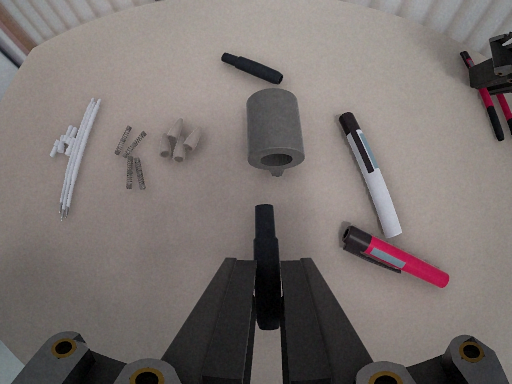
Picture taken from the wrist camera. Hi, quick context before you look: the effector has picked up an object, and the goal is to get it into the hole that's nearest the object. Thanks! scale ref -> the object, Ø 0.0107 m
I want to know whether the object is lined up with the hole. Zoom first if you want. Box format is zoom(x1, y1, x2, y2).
zoom(130, 60, 350, 280)
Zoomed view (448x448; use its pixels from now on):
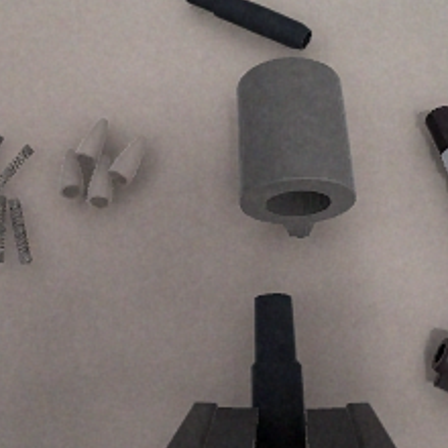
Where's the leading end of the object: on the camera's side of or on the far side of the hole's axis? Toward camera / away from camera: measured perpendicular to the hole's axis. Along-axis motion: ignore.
camera's side
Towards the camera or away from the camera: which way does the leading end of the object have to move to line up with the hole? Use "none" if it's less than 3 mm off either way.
away
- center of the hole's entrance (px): x=298, y=204
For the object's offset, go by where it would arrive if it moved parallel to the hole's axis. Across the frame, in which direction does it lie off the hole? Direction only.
left
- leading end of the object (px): x=272, y=298
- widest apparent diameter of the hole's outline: 67 px
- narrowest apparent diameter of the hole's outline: 25 px
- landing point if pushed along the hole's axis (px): x=268, y=189
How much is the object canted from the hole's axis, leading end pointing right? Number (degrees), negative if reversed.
-1
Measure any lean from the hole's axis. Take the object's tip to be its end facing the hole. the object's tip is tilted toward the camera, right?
no
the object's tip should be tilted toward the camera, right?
yes
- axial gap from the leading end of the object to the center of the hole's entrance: 24 mm
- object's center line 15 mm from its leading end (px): x=276, y=370
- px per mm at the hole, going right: 4.2
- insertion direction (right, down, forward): [-0.03, -0.97, 0.25]
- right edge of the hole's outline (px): x=331, y=202
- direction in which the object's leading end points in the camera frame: [-0.04, -0.95, 0.32]
